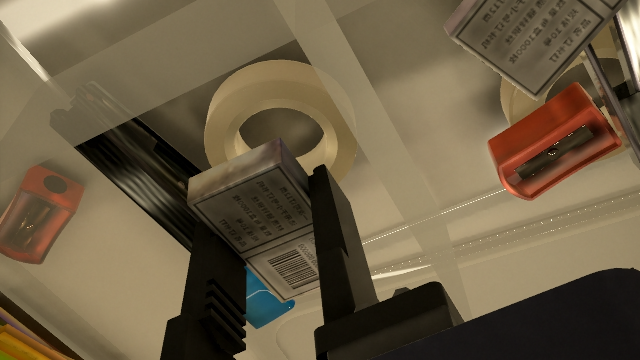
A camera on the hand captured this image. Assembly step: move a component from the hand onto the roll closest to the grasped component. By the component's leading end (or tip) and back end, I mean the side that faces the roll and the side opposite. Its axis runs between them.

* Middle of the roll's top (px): x=281, y=147
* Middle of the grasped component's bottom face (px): x=280, y=214
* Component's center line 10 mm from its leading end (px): x=281, y=239
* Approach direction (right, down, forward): [-0.03, -0.63, 0.77]
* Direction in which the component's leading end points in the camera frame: [-0.09, -0.68, 0.73]
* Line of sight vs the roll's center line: 36°
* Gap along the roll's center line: 19.0 mm
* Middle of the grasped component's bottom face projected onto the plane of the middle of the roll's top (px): x=281, y=173
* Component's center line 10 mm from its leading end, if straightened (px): x=279, y=238
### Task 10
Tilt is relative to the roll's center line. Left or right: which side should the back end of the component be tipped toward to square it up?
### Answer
Left
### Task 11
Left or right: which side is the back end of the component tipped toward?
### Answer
Right
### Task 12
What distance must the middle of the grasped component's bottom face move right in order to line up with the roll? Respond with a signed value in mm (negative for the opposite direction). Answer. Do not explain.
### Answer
-0.3
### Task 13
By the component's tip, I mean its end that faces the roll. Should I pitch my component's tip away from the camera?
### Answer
Yes.
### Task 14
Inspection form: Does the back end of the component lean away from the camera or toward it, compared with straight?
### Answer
The back end leans 3° away from the camera.
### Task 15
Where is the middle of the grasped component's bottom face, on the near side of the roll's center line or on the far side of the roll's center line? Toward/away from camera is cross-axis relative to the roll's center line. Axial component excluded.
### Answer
Far side
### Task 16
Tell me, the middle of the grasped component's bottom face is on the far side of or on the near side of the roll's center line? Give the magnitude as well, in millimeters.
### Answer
Far side, 10.2 mm
